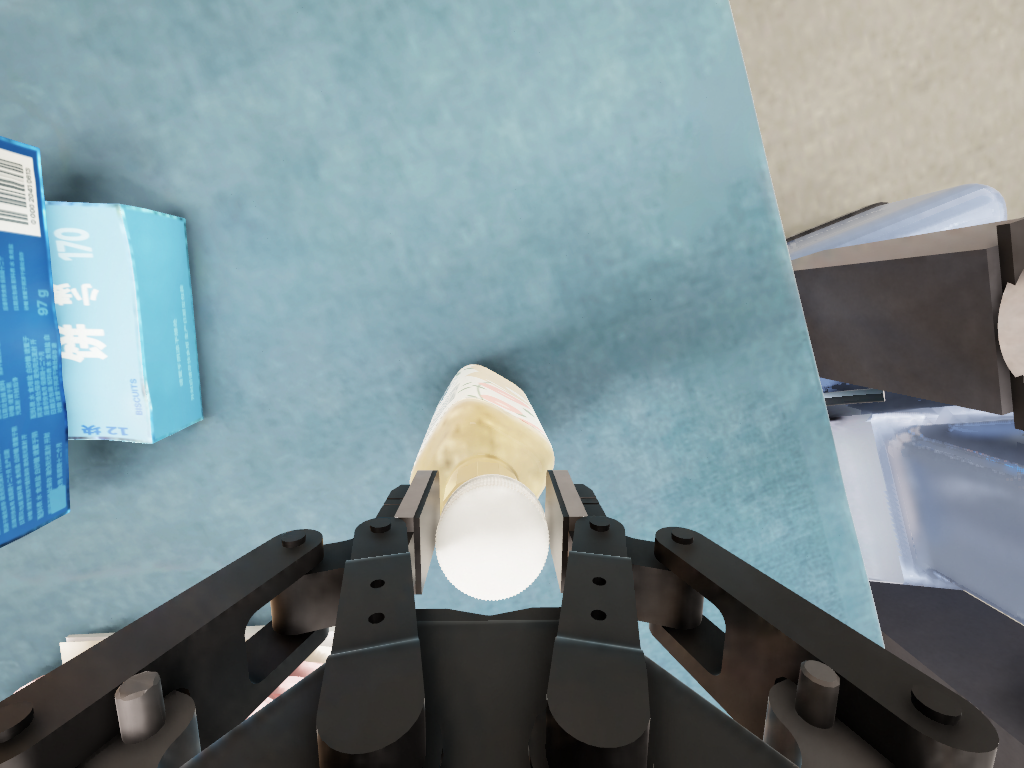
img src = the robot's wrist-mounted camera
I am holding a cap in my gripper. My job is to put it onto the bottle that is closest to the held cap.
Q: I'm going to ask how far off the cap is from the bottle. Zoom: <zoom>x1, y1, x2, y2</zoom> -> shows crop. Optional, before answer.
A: <zoom>400, 450, 580, 630</zoom>
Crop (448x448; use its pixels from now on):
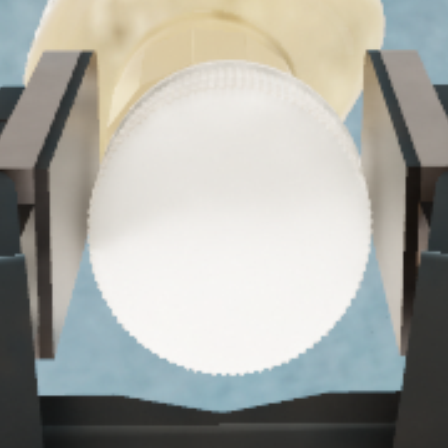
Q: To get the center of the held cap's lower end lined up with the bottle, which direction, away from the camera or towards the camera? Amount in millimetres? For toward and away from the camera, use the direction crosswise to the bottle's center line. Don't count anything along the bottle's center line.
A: Towards, 0.2 mm
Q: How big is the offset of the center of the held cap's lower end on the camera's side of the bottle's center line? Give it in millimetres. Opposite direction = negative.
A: -0.2
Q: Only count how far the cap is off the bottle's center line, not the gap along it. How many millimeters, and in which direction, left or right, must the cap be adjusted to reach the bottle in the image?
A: 3.0 mm, left
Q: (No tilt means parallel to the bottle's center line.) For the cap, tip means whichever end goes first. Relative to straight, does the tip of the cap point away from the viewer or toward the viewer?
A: away
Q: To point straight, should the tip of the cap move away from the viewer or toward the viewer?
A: toward
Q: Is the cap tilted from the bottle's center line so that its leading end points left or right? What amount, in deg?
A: Right, 1 degree
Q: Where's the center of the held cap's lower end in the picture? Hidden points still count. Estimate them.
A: (231, 194)
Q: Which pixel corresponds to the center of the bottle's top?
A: (208, 164)
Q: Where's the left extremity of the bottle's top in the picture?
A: (100, 171)
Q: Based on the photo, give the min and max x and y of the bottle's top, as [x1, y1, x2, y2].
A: [102, 64, 313, 261]
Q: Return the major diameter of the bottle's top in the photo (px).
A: 214 px
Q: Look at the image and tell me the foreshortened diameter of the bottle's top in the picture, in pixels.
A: 197 px
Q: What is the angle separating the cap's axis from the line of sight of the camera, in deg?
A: 13 degrees
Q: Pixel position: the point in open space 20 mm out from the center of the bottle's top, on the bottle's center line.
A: (210, 233)
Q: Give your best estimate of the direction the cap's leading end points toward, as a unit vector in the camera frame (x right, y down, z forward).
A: [-0.04, 0.09, 1.00]
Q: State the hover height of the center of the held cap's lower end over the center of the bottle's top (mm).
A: 9.4 mm
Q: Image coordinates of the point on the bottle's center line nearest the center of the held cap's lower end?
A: (209, 194)
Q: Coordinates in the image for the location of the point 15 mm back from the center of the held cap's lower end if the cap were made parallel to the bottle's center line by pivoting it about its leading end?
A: (234, 250)
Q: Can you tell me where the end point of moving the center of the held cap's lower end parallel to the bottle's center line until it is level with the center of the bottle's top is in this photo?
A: (229, 164)
